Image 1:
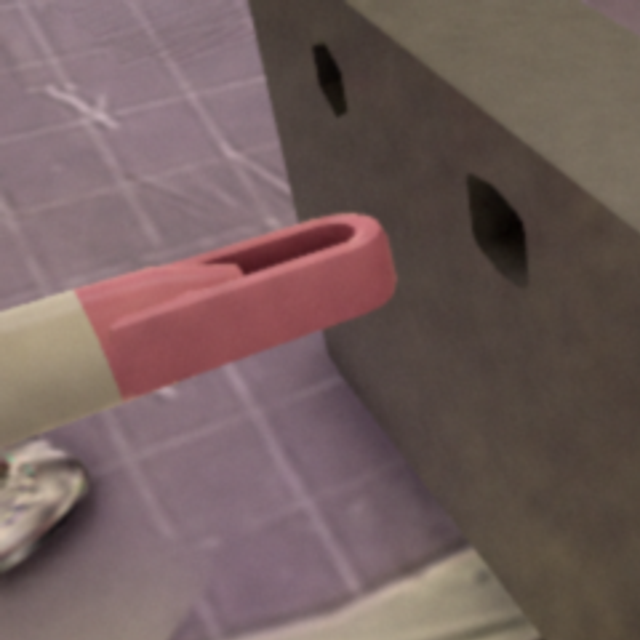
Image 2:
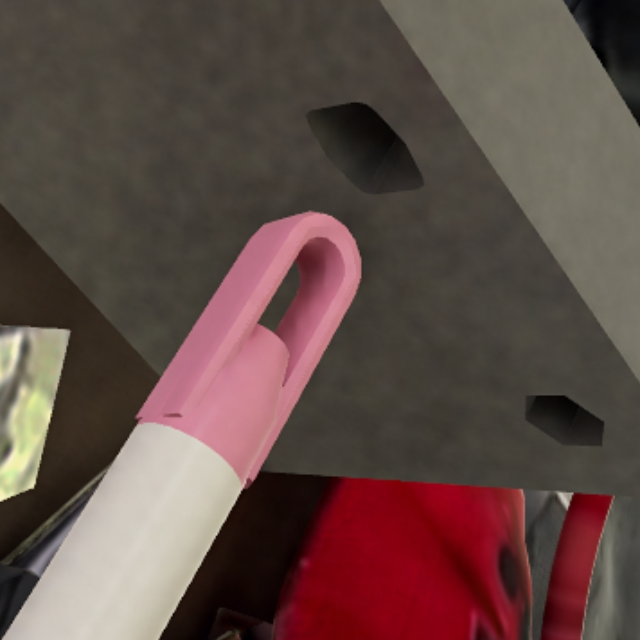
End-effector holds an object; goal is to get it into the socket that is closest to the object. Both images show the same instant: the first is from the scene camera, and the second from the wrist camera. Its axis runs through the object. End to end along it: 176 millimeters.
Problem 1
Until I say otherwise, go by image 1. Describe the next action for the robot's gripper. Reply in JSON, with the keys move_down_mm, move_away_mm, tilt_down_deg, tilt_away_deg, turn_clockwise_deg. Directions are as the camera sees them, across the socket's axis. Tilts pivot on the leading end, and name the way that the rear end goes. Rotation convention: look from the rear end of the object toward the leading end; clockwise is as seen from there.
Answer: {"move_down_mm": 2.1, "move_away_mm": 0.7, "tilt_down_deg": 0, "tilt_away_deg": 0, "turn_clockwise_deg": 0}
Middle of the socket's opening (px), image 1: (497,231)
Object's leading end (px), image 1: (387,249)
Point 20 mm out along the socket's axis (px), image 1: (347,281)
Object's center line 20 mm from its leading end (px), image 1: (220,305)
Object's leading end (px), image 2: (324,229)
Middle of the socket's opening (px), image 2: (364,149)
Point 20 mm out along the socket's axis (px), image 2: (292,269)
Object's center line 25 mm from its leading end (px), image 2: (223,399)
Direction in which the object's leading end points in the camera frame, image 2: [0.45, -0.71, 0.54]
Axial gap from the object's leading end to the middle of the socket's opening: 14.3 mm
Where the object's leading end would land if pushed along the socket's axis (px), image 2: (375,144)
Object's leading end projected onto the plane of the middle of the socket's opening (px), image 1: (493,215)
